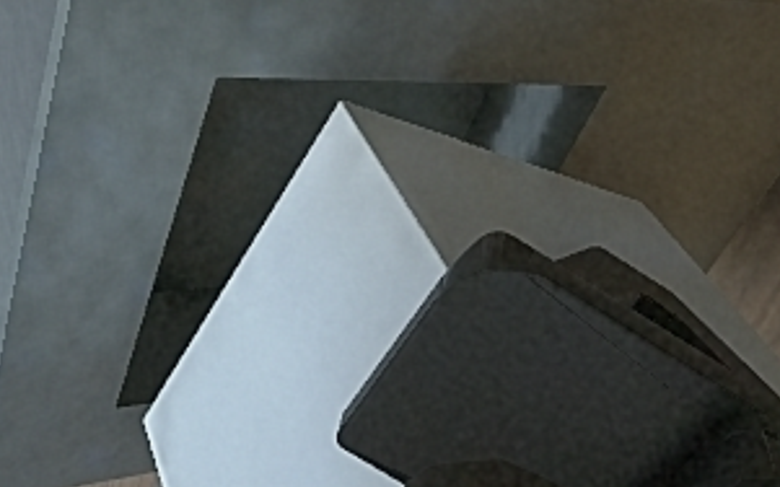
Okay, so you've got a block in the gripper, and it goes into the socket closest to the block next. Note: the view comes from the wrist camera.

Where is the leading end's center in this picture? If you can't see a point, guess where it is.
(402, 305)

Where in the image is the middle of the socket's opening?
(360, 247)

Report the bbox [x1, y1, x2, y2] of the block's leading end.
[142, 98, 641, 450]

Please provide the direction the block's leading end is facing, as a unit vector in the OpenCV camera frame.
[-0.38, -0.62, 0.69]

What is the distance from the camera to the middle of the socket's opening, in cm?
18.2 cm

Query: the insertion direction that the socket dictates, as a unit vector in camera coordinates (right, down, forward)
[-0.44, -0.68, 0.59]

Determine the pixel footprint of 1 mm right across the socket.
6.0

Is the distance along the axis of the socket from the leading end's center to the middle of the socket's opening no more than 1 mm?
no

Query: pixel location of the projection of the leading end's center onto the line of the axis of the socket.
(387, 293)

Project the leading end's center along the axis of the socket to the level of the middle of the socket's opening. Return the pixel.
(375, 261)

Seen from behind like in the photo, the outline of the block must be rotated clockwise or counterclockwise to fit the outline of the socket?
counterclockwise

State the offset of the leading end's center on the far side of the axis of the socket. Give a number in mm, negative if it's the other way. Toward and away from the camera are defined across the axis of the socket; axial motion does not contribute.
5.7

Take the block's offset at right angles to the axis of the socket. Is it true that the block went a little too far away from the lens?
Yes

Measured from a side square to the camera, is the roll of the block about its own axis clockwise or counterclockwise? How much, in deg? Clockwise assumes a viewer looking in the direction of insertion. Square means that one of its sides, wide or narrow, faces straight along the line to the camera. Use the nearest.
counterclockwise, 36°

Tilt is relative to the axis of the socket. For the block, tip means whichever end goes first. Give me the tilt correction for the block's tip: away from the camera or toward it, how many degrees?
Toward the camera, 7°

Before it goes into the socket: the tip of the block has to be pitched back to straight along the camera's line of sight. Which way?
Toward the lens

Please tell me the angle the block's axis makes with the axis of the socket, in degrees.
7°
